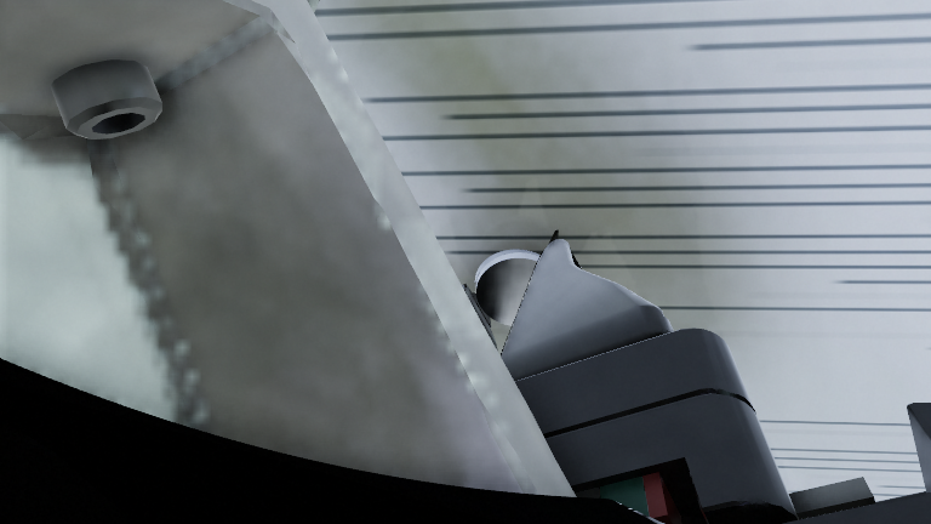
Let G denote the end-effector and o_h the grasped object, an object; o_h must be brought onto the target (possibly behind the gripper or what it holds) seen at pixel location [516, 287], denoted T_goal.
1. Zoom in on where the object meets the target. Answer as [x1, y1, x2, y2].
[460, 200, 610, 350]
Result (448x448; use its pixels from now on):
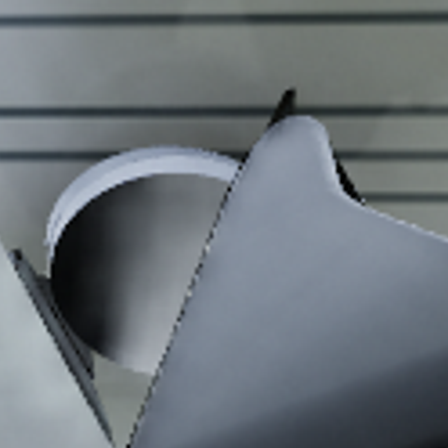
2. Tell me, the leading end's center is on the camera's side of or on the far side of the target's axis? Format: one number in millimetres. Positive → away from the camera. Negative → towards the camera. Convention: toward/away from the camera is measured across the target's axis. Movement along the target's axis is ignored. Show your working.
Leading end at [177, 254], target at [169, 261]
Gap along the axis ≈ 2.0 mm
Pushed straight on, it lands at [177, 238]
Its miss has a component of 23.2 px towards the camera
Scale that way ≈ 9.51 px/mm
Offset = 23.2 / 9.51 = 2.4 mm
So: -2.4
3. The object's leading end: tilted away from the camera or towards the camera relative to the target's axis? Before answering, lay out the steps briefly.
Leading end at [177, 254]
10 mm back along its center line: [176, 333]
If it were straight, that would be at [175, 342]
The difference has a component of 8.6 px towards the camera
At about 9.81 px/mm, that's 8.6 / 9.81 = 0.9 mm
Its back end leans asin(0.9 / 10) = 5° that way, so its leading end points away from the camera
So: Away
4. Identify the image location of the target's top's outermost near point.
[171, 162]
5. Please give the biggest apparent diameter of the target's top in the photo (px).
249
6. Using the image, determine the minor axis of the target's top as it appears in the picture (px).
185
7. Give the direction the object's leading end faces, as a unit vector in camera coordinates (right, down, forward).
[0.07, -0.56, 0.83]
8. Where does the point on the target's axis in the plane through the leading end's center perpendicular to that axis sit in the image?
[169, 277]
